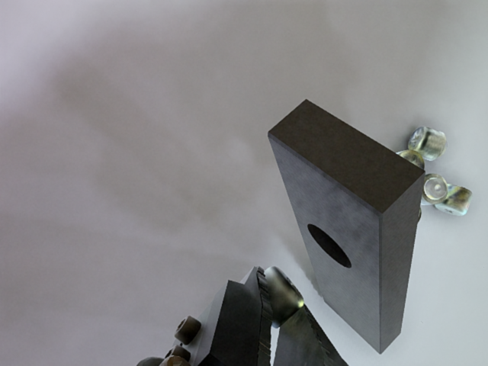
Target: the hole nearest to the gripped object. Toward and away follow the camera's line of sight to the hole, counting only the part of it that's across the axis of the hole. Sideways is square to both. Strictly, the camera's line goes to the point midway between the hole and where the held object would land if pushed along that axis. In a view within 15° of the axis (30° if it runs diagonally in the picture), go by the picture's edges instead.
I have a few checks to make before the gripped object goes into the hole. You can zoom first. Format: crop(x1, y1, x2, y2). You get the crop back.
crop(240, 190, 370, 320)
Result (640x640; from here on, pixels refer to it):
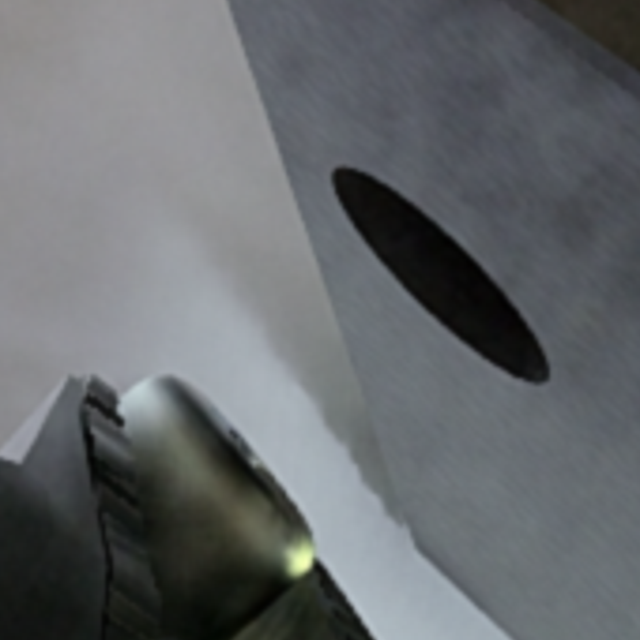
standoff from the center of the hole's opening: 15 mm
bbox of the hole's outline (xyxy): [332, 166, 549, 383]
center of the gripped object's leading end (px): (250, 453)
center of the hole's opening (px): (437, 275)

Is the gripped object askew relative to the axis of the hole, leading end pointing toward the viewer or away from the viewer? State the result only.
toward

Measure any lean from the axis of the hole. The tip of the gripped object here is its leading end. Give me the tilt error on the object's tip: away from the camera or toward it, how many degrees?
Toward the camera, 10.9°
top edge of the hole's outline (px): (333, 170)
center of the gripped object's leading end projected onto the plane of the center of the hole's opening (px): (427, 282)
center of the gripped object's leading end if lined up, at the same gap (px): (256, 450)
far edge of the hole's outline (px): (413, 297)
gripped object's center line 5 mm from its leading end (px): (185, 507)
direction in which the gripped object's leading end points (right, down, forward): [0.76, -0.65, 0.00]

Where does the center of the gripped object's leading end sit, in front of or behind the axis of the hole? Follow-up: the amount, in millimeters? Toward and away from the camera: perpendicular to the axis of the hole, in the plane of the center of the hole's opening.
3 mm behind
